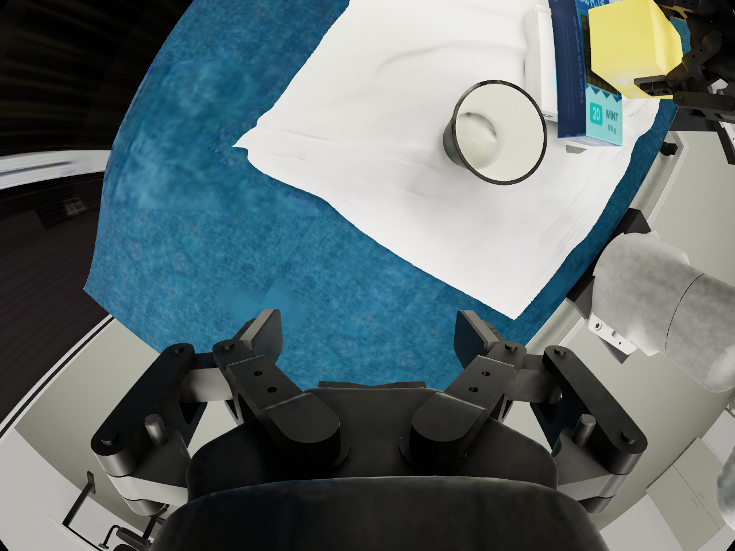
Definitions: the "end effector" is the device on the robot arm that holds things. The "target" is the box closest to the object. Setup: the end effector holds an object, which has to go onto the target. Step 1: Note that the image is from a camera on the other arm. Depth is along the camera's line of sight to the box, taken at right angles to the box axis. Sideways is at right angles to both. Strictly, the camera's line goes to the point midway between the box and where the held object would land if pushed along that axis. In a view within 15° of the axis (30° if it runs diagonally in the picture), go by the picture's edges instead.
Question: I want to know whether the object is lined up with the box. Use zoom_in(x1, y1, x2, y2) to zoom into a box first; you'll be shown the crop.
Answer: zoom_in(440, 0, 710, 270)
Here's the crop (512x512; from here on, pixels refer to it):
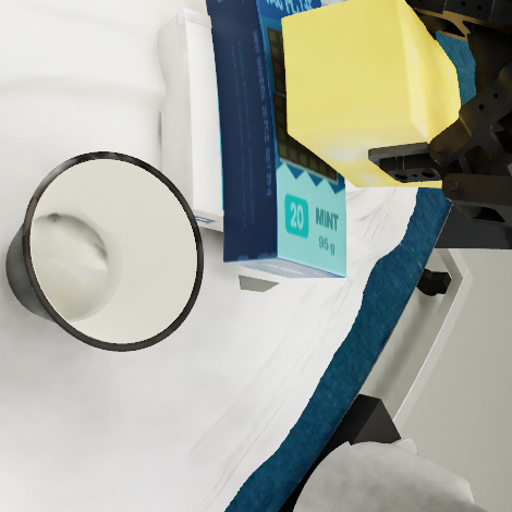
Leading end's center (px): [322, 104]
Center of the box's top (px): [306, 102]
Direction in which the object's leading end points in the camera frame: [-0.26, -0.33, 0.91]
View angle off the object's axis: 61°
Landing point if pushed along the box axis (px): [310, 108]
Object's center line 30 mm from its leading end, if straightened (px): [360, 91]

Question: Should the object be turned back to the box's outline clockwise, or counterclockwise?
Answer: counterclockwise

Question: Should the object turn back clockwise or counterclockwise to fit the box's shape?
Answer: counterclockwise

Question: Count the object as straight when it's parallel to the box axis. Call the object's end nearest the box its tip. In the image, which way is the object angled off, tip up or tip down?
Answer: Tip up

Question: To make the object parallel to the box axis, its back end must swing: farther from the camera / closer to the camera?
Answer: Closer

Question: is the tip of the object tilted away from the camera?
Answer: no

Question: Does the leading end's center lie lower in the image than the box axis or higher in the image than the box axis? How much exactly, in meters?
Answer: Lower, 0.0038 m

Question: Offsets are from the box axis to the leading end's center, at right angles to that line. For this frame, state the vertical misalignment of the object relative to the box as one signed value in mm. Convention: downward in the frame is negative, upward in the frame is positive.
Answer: -3.8 mm
